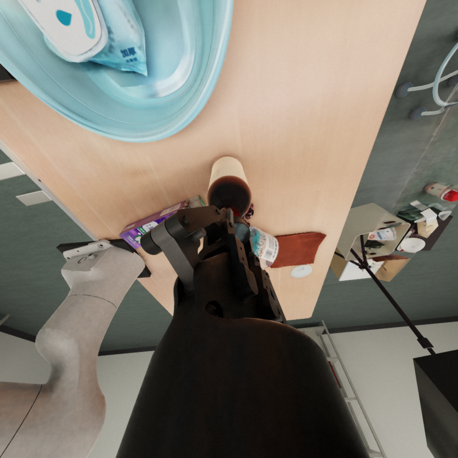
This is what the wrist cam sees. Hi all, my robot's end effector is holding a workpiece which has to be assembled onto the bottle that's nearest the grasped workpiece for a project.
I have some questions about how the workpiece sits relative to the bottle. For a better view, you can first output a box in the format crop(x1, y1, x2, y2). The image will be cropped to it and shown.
crop(180, 160, 280, 260)
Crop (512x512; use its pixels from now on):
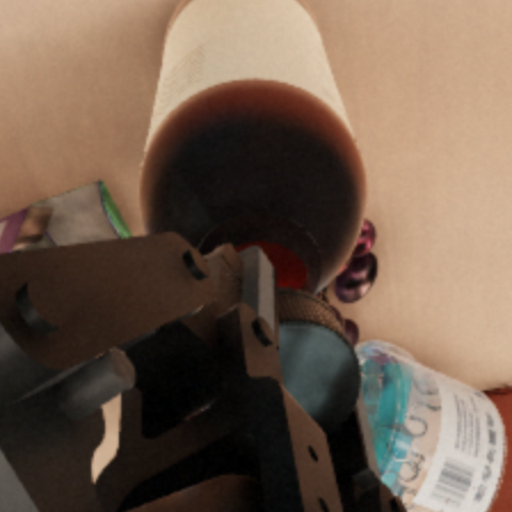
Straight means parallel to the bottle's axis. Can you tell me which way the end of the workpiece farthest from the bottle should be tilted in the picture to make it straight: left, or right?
Left
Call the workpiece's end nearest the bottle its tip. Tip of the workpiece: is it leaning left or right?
Left.
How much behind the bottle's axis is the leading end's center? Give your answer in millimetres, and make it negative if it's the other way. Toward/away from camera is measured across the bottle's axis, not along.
2
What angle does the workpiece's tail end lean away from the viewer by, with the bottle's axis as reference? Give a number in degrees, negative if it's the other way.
-13
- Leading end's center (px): (276, 352)
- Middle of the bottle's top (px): (257, 271)
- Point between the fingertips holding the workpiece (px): (271, 351)
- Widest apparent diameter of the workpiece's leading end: 140 px
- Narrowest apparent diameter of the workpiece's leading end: 124 px
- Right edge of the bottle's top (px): (322, 266)
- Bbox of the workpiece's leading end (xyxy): [207, 287, 344, 413]
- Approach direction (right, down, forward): [-0.03, -0.62, 0.78]
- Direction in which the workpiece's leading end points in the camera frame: [-0.13, -0.42, 0.90]
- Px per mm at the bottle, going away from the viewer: 3.4
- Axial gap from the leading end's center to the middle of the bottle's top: 31 mm
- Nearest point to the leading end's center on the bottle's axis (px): (262, 347)
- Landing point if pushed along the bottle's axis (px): (270, 276)
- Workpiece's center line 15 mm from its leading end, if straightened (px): (280, 398)
